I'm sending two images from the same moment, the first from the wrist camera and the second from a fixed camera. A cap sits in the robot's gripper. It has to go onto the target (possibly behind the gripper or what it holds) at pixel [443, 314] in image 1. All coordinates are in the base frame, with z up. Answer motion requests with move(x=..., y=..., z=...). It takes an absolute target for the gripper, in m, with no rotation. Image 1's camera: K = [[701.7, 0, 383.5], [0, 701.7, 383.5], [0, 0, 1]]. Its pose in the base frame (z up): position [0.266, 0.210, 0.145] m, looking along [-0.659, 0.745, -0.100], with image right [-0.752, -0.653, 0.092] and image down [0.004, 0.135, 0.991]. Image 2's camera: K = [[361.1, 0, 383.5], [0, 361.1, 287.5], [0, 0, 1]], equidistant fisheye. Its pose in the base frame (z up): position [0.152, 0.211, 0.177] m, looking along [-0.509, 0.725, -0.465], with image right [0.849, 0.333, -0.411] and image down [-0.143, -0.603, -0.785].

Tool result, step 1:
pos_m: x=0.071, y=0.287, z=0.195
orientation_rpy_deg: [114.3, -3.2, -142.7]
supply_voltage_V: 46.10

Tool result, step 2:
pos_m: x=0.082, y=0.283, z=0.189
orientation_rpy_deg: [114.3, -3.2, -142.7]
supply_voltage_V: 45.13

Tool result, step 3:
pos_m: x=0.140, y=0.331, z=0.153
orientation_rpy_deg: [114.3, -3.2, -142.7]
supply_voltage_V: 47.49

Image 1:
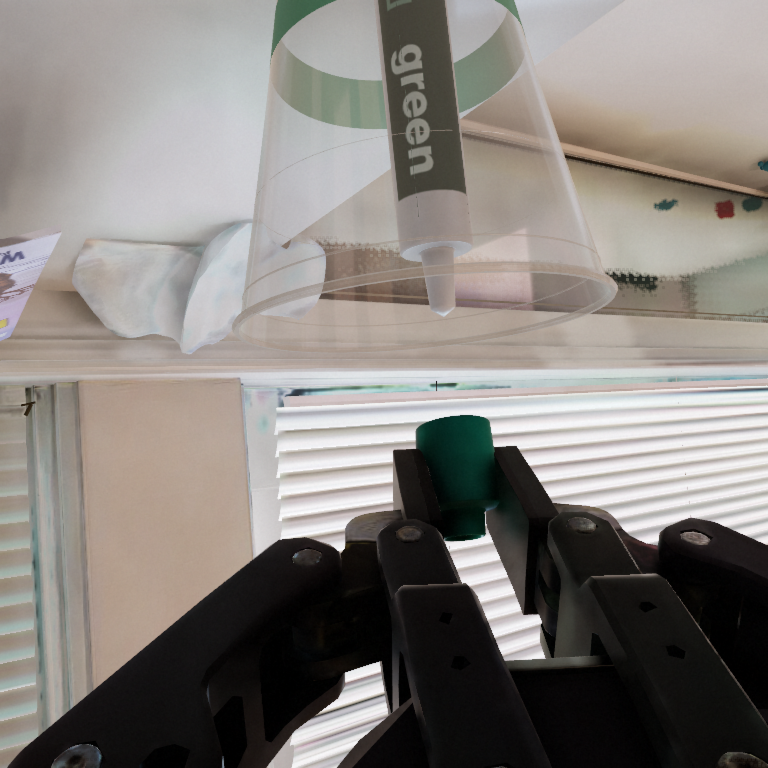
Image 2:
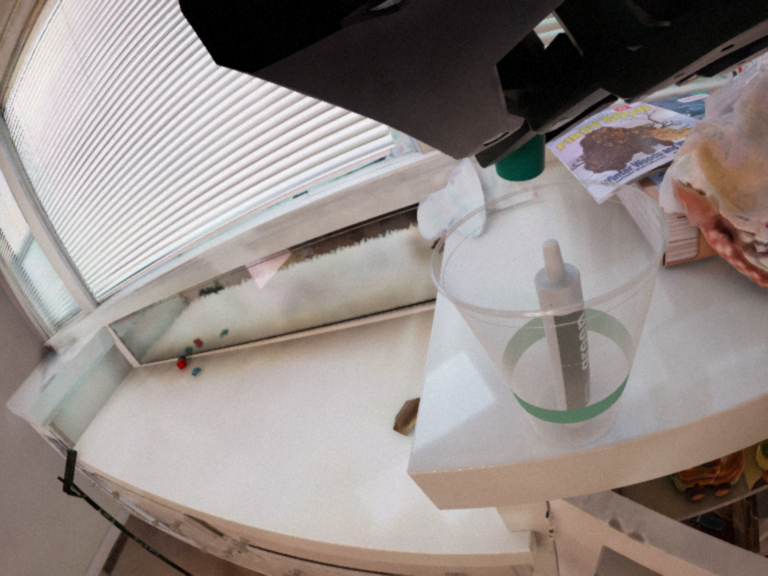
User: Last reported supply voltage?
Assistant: 47.49 V
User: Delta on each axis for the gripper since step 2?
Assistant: x=0.058, y=0.048, z=-0.036
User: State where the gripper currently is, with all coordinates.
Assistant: x=0.140, y=0.331, z=0.153
